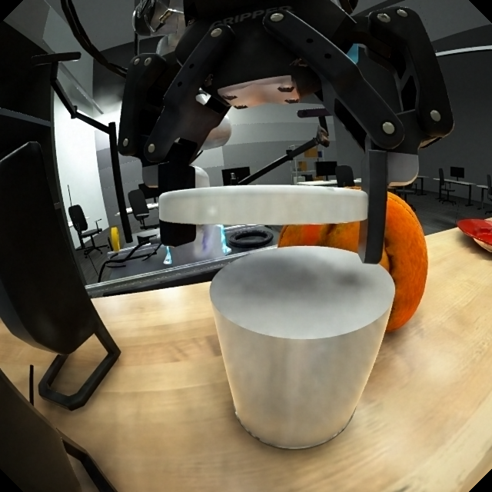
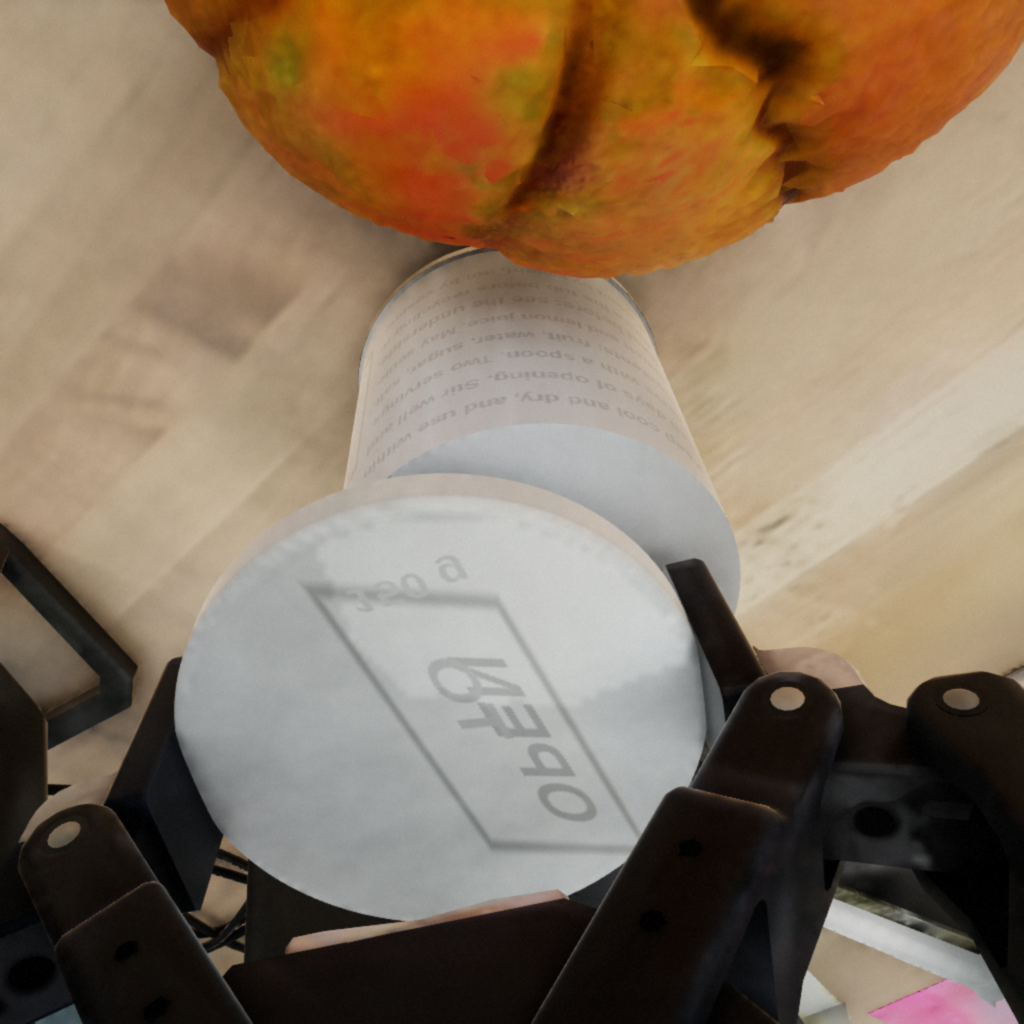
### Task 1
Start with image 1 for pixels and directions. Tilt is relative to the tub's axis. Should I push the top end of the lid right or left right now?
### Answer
Left

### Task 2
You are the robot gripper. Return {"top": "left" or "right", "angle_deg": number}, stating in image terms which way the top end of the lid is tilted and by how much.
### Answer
{"top": "right", "angle_deg": 3}

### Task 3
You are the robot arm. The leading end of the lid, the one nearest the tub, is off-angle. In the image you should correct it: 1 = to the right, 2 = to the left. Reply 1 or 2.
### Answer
1

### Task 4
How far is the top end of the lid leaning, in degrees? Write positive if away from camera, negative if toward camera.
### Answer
+7°

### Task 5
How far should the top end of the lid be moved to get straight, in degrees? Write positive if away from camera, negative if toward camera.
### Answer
-7°

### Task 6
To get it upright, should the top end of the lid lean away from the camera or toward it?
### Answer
toward

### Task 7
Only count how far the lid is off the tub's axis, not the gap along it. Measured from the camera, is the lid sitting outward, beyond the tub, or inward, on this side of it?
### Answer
Outward

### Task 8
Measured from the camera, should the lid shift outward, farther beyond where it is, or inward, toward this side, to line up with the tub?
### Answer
Inward

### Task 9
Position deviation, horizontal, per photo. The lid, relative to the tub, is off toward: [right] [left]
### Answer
Left

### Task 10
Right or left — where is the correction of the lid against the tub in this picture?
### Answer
Right
